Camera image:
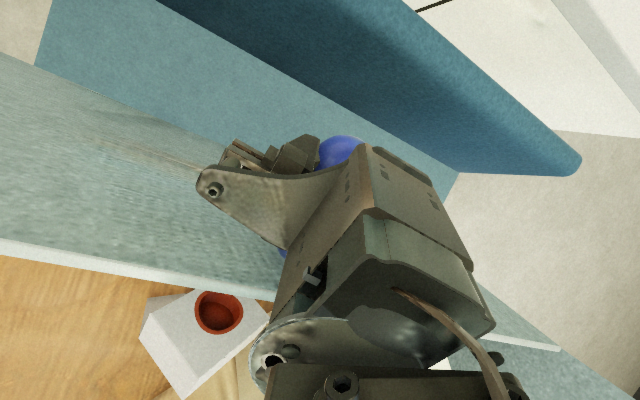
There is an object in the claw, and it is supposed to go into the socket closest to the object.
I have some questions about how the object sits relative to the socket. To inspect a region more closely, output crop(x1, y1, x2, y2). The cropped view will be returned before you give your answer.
crop(150, 190, 320, 360)
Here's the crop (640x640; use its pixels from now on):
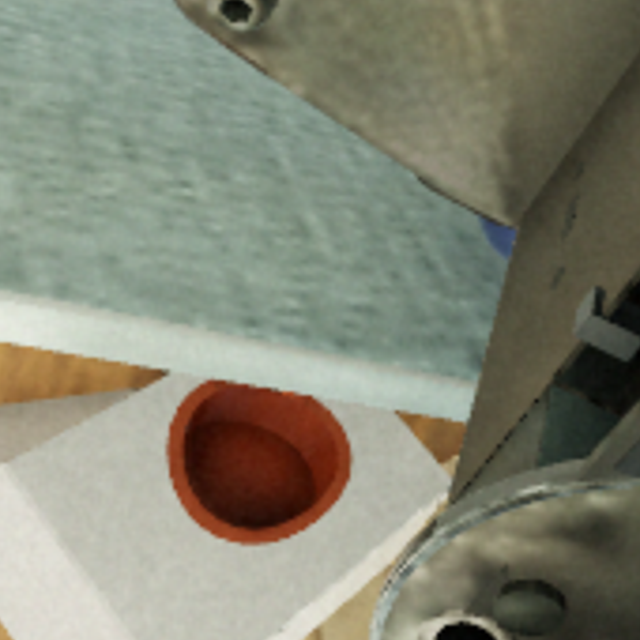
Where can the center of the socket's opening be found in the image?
(261, 454)
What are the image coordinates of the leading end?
(508, 255)
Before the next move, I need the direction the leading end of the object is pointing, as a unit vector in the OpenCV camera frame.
[-0.53, 0.82, 0.23]
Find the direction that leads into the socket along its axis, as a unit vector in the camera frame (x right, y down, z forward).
[-0.51, 0.71, 0.48]
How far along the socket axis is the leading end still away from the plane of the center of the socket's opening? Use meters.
0.0775 m
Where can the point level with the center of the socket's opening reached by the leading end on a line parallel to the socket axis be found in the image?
(313, 519)
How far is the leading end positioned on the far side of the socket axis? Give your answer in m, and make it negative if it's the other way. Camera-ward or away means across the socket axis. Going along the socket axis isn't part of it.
-0.0049
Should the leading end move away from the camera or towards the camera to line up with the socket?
away
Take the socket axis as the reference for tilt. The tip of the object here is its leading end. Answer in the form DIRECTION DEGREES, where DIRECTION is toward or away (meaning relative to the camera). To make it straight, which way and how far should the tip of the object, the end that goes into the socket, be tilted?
away 15.7
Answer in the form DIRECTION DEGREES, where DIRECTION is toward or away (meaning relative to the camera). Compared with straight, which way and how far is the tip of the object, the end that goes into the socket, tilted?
toward 15.7
